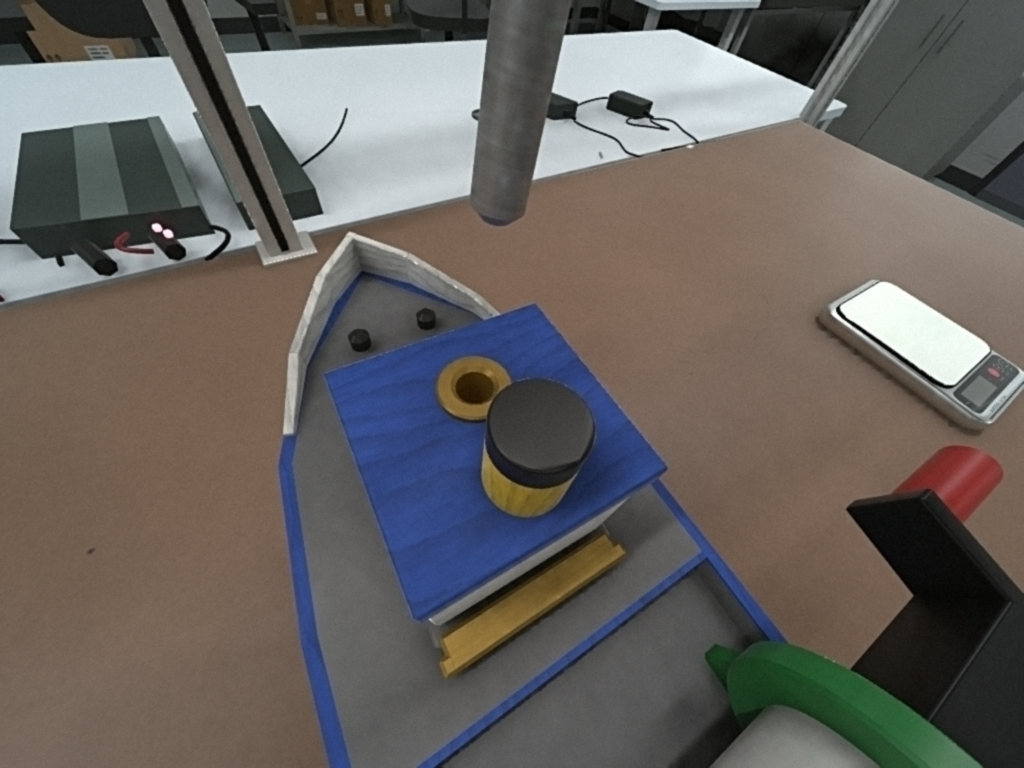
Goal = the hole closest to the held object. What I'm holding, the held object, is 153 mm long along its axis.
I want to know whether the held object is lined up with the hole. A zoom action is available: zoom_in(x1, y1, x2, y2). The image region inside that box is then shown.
zoom_in(310, 0, 800, 490)
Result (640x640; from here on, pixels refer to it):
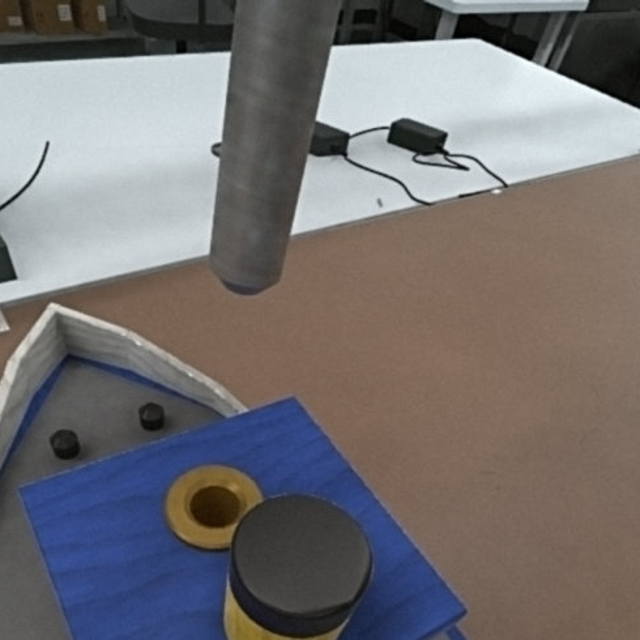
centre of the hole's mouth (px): [215, 502]
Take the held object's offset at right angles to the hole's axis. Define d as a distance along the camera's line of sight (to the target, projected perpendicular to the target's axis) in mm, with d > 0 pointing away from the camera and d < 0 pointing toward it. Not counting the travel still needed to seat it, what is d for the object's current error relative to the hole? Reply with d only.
3.6
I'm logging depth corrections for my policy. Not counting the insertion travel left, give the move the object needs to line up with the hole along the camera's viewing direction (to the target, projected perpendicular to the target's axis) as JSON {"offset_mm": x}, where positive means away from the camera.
{"offset_mm": -3.6}
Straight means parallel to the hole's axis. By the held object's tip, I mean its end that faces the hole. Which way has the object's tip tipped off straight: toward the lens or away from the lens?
Toward the lens, by 6.6°.
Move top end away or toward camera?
toward
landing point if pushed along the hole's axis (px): [228, 486]
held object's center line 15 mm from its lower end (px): [269, 122]
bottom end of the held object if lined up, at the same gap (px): [222, 302]
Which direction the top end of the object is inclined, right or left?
It is inclined to the right.
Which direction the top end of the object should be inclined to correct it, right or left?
It should be inclined to the left.
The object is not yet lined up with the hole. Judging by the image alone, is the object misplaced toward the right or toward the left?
Toward the right
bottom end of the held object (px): [242, 285]
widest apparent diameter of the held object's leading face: 67 px
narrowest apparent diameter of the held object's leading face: 30 px
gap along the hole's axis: 37.4 mm
